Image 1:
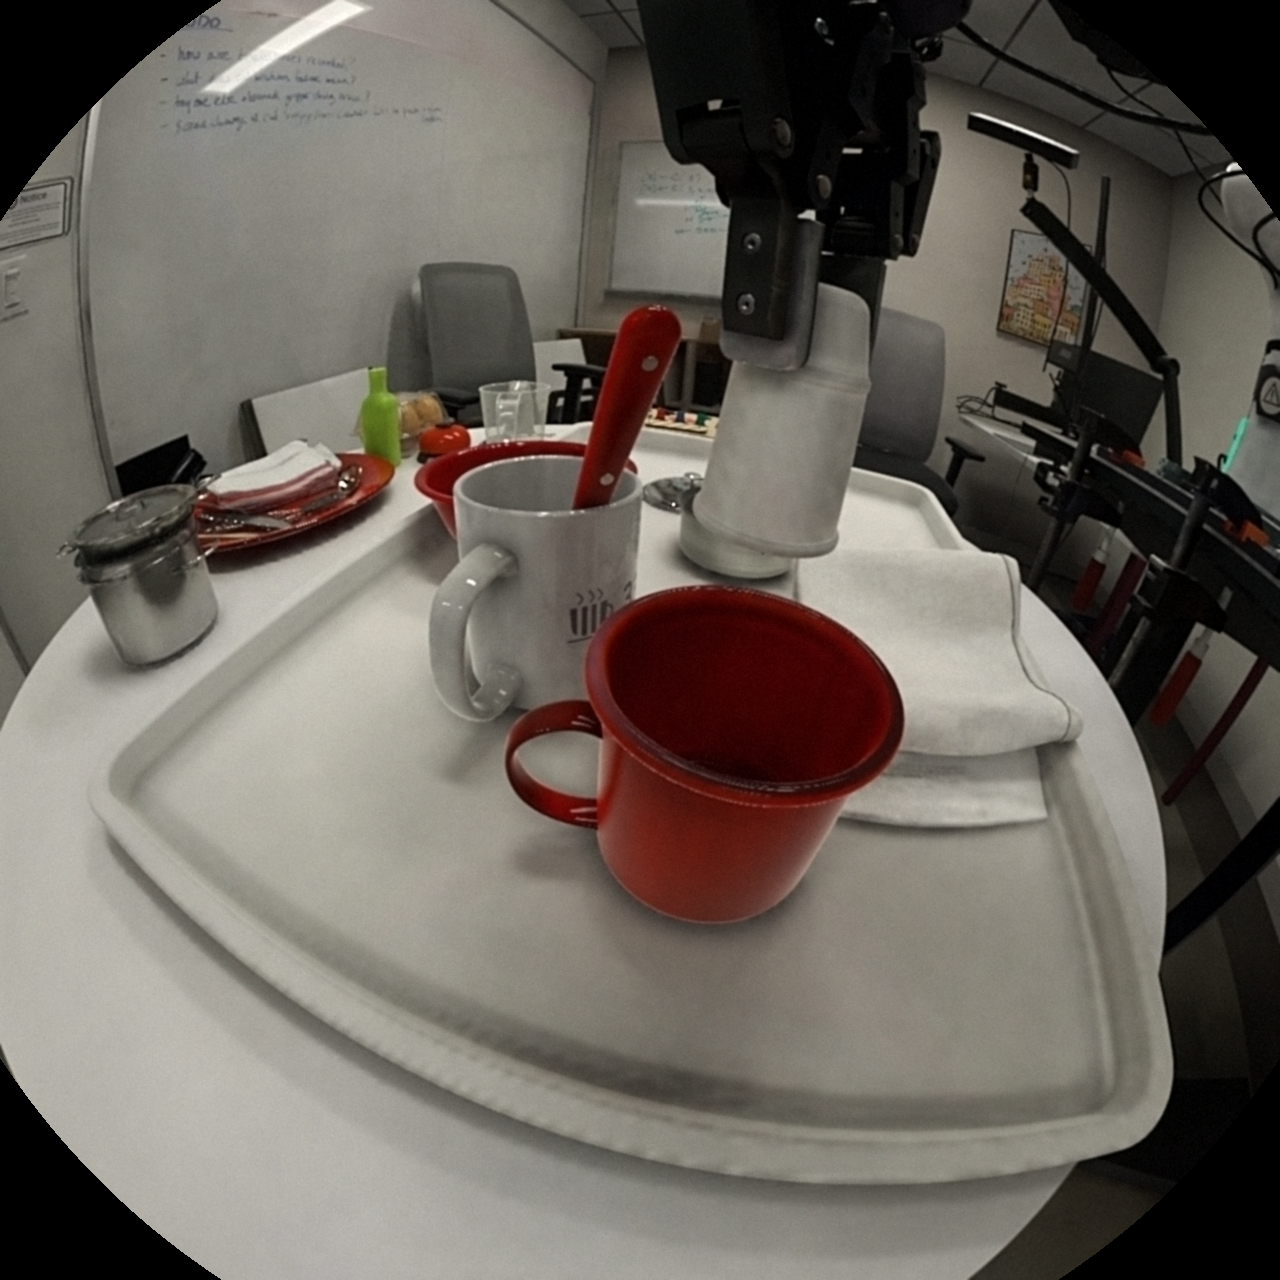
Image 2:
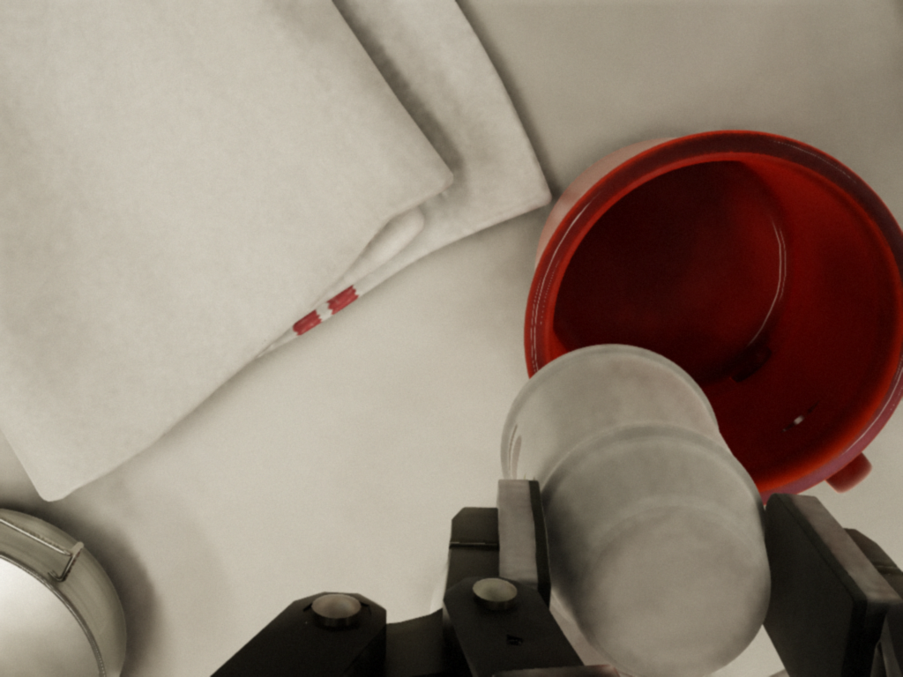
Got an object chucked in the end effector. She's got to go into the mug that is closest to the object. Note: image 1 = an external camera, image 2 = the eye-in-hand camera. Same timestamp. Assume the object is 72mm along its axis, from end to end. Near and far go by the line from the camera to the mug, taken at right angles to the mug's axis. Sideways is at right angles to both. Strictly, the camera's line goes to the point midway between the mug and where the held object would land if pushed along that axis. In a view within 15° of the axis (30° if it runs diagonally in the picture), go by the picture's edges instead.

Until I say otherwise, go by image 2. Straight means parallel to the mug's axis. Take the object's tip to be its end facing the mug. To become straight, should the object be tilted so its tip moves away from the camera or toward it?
It should be tilted so its tip moves toward the camera.
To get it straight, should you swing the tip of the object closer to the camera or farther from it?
closer
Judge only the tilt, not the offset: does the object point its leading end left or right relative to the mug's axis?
left
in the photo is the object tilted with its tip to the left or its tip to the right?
left
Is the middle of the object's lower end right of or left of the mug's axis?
left
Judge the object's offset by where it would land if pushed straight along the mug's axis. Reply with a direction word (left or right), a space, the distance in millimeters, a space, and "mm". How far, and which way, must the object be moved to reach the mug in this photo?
right 34.0 mm
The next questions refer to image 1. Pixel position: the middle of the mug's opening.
(752, 665)
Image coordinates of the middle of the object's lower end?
(765, 521)
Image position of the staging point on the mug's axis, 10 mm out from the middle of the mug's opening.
(760, 636)
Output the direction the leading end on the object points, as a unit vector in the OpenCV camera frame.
[-0.12, 0.79, 0.61]
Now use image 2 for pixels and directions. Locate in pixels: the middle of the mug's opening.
(720, 331)
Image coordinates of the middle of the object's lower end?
(608, 449)
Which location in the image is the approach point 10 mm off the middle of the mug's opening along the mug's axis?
(730, 342)
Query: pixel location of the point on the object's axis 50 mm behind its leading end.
(649, 541)
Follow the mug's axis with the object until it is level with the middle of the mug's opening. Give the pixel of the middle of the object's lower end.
(593, 406)
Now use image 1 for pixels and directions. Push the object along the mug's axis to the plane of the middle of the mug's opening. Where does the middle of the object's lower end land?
(748, 603)
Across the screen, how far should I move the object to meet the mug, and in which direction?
5.4 mm to the right
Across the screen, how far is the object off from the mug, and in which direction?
5.4 mm to the left
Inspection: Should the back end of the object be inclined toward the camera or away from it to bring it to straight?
The back end should be inclined 2° away from the camera.
